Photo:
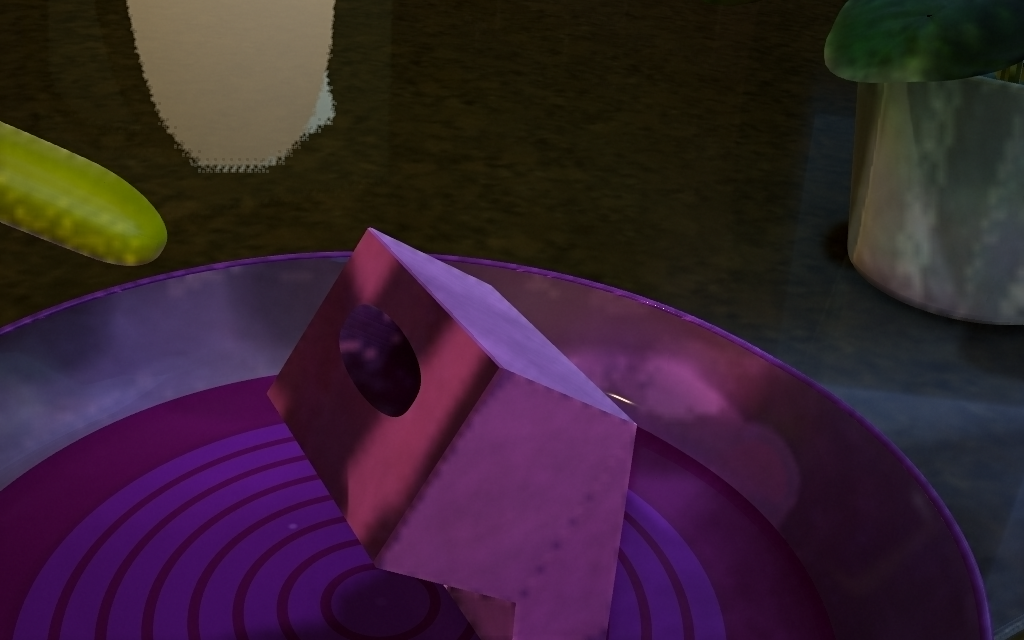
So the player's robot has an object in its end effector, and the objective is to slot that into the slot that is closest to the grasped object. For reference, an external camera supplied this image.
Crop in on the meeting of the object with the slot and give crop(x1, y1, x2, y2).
crop(0, 0, 600, 600)
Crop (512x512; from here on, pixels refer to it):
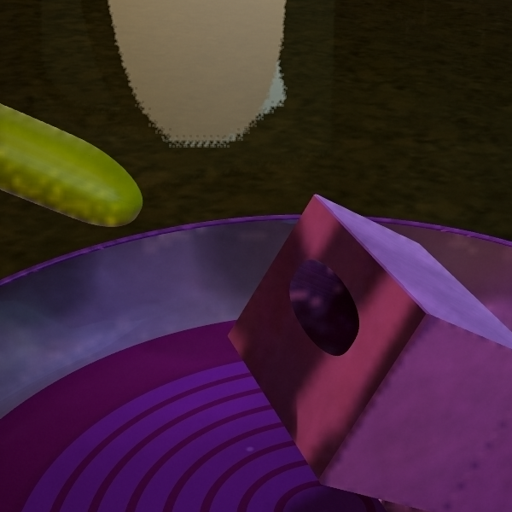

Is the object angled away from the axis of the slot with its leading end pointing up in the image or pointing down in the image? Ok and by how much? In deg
up, 0.2 degrees

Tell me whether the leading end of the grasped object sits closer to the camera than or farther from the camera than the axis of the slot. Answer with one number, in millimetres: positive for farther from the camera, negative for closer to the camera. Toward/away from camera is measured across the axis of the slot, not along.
6.4

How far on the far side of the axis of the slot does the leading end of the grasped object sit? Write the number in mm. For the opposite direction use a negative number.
6.4

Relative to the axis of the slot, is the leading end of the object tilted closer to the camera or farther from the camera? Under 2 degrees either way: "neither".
neither

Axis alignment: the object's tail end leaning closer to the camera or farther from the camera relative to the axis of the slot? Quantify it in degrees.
closer, 0.5 degrees

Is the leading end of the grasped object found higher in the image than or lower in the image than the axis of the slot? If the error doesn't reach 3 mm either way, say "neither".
higher

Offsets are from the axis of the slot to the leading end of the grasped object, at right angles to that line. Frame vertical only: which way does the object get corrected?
Toward the bottom
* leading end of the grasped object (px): (136, 201)
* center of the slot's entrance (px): (322, 305)
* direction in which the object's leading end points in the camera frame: [0.70, 0.32, 0.64]
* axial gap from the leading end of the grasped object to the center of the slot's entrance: 35.5 mm
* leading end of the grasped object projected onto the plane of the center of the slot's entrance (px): (313, 274)
